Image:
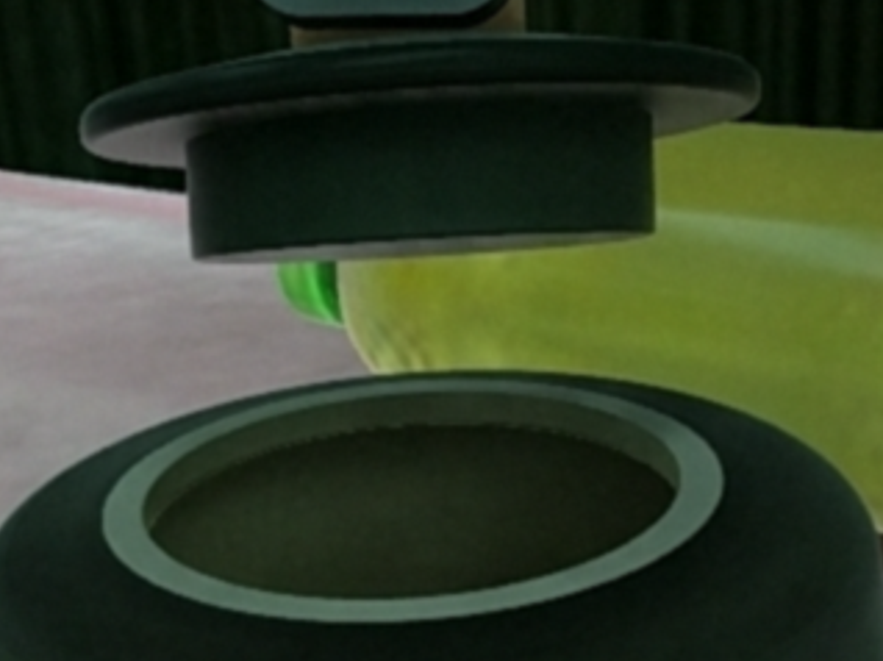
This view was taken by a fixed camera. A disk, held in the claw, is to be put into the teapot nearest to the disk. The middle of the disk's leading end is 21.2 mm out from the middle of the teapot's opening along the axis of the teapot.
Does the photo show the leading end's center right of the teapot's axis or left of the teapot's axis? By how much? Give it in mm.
Right, 3 mm
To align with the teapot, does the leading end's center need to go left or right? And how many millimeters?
Left, 3 mm
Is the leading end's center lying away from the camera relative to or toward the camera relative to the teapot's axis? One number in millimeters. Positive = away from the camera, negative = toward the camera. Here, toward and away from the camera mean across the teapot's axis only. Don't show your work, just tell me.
3
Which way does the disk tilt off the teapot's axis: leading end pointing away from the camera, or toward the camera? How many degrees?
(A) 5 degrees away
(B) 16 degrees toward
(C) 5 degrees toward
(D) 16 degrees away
B
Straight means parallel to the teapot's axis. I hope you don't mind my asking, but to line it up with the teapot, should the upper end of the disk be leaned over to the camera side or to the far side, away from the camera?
Camera side
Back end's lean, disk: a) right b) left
a
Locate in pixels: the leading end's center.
(420, 249)
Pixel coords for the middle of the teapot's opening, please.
(406, 477)
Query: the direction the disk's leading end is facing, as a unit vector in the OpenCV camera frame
[0.05, 0.99, 0.10]
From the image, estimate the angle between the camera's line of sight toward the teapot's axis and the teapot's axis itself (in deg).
68 degrees
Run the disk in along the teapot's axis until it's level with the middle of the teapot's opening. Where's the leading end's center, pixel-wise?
(436, 464)
